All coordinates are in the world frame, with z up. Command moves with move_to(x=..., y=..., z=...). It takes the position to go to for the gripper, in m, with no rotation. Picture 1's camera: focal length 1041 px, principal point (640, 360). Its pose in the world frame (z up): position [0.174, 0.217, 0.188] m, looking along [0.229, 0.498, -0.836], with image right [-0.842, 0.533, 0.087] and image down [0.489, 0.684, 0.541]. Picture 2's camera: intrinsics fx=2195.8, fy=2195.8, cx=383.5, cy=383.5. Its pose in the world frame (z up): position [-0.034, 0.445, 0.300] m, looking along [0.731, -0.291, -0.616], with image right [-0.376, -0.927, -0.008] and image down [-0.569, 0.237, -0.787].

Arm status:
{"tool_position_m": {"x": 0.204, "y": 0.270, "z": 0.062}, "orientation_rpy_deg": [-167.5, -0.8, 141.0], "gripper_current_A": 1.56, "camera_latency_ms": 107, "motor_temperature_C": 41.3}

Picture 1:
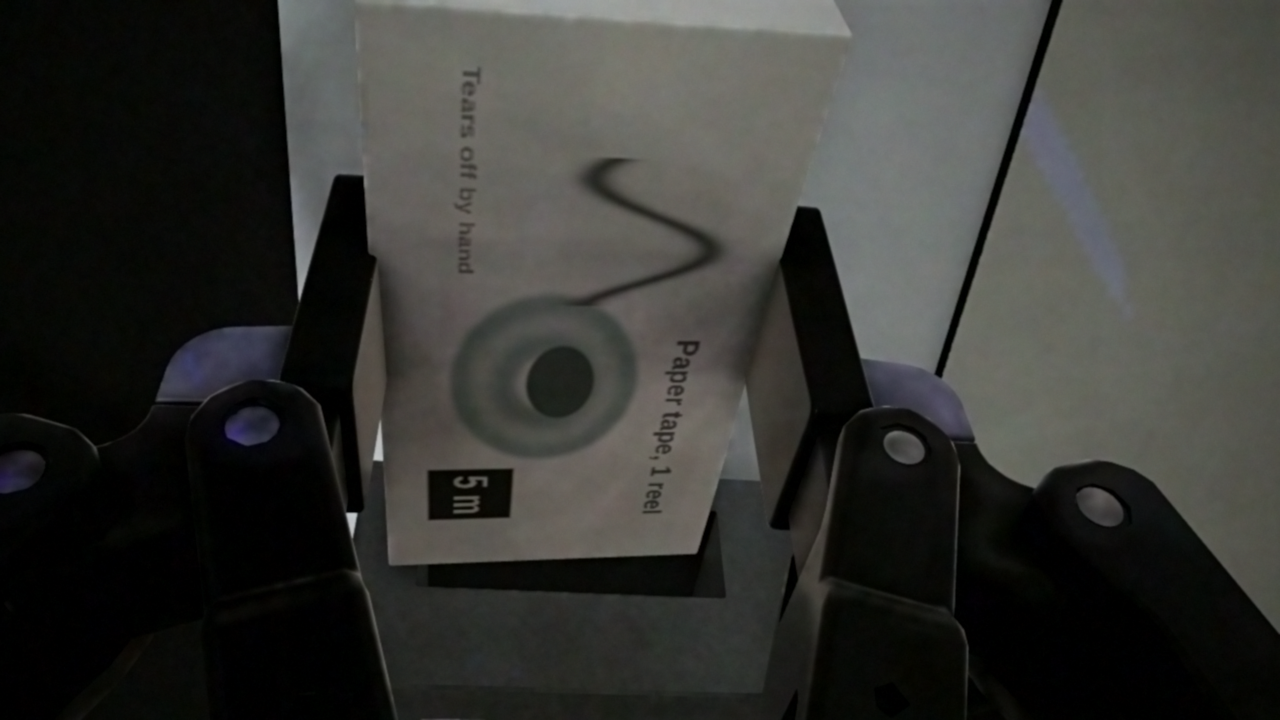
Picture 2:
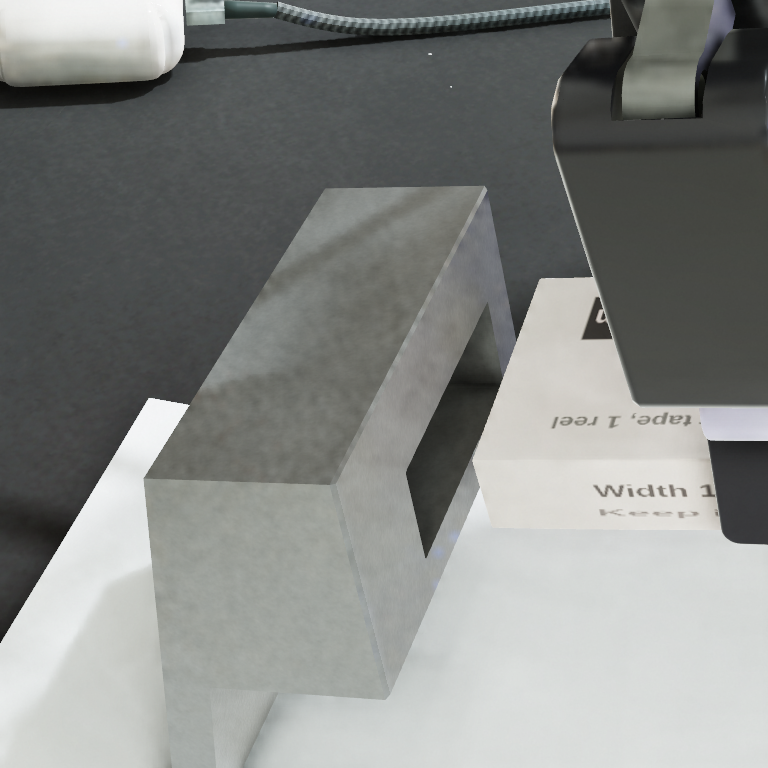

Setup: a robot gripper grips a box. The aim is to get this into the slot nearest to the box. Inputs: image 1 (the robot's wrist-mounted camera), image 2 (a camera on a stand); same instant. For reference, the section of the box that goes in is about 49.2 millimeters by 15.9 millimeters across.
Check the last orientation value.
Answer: [-167.5, -0.8, 141.0]
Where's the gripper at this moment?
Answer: {"x": 0.204, "y": 0.270, "z": 0.062}
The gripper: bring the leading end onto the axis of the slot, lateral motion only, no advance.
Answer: move_to(x=0.199, y=0.273, z=0.060)
